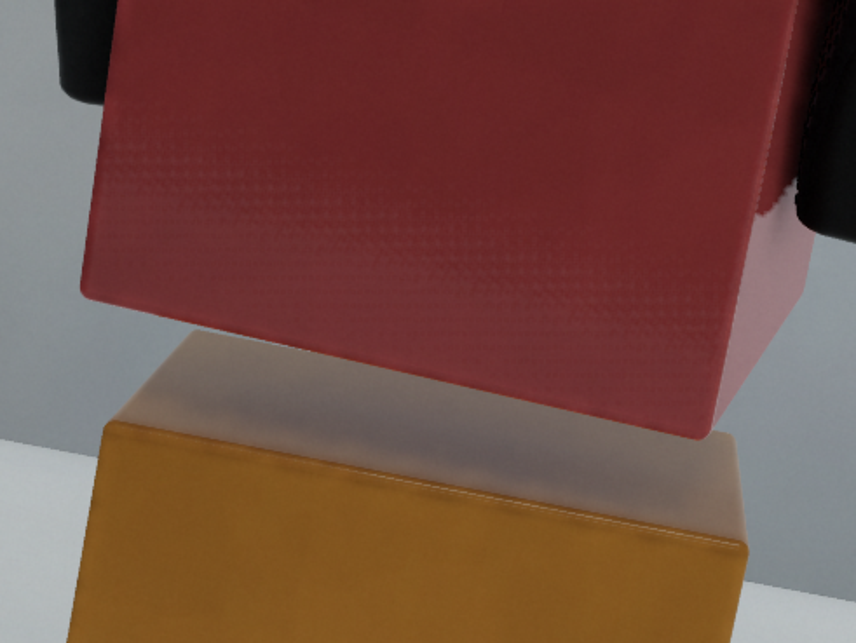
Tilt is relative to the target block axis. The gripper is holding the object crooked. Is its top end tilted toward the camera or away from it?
toward
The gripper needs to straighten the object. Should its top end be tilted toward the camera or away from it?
away
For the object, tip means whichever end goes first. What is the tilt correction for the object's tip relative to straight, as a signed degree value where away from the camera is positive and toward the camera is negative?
-7°
